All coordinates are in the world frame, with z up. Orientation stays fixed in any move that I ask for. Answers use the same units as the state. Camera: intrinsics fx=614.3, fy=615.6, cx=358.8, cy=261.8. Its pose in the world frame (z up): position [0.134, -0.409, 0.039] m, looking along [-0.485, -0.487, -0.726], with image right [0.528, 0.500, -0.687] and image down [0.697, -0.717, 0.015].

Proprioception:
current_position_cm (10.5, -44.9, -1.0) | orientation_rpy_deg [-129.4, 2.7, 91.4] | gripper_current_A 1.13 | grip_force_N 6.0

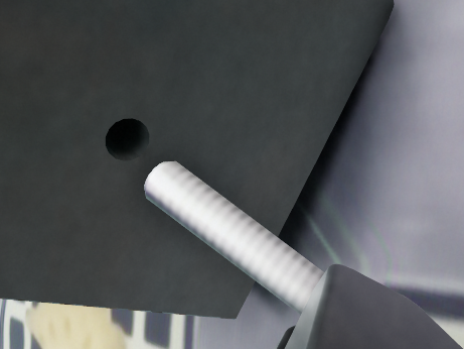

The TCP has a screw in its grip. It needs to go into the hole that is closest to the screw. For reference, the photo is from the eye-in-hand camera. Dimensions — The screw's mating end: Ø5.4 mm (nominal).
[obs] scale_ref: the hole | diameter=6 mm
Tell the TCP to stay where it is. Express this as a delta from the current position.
(0.0, 0.0, 0.0)
